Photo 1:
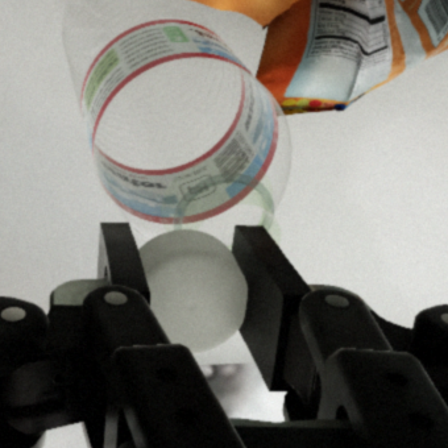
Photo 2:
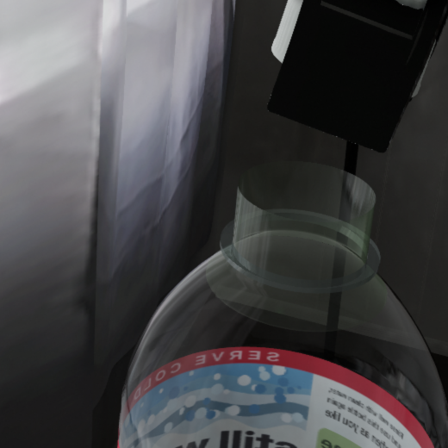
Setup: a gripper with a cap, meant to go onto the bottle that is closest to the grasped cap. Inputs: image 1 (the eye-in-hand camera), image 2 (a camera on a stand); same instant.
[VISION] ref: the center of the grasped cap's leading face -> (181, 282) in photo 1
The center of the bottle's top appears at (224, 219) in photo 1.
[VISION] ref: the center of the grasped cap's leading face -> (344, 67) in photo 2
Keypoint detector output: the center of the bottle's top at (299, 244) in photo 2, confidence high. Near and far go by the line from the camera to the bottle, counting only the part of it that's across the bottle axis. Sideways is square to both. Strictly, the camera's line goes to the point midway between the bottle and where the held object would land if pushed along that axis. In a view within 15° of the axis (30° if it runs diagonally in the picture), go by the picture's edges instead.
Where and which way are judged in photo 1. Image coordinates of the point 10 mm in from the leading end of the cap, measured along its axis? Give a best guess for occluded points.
(189, 303)
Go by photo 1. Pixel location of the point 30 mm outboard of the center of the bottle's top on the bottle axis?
(259, 289)
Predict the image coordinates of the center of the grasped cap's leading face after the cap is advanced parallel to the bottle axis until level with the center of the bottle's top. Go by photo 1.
(158, 217)
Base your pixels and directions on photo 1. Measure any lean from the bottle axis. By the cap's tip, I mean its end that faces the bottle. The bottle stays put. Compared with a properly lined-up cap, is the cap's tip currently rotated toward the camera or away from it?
The tip is rotated 11° away from the camera.
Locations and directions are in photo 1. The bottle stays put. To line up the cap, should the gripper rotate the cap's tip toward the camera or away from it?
Rotate the tip 11° toward the camera.
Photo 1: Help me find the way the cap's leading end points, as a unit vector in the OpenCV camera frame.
[-0.03, -0.33, 0.94]
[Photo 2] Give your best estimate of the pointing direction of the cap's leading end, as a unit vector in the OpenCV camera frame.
[-0.21, 0.90, 0.39]
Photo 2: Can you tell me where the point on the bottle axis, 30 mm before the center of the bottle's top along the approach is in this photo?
(316, 89)
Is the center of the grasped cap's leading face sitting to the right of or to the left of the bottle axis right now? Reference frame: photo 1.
left
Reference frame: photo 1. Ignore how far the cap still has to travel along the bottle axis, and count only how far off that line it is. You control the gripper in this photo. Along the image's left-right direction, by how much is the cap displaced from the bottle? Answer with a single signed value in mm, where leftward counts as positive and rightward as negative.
+16.4 mm
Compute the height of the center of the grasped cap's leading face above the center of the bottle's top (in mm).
28.2 mm
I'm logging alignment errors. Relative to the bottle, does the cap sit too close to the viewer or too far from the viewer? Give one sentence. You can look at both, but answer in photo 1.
It sits too close to the viewer.
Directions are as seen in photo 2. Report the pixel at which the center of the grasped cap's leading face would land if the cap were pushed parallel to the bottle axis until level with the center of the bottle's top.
(327, 202)
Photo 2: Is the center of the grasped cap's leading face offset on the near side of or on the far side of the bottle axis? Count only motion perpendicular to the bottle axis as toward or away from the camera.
far side
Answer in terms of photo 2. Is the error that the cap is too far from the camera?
Yes
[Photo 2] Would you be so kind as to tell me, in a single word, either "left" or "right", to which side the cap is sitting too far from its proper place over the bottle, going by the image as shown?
right
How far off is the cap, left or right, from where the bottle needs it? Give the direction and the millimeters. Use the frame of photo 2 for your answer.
4.2 mm right
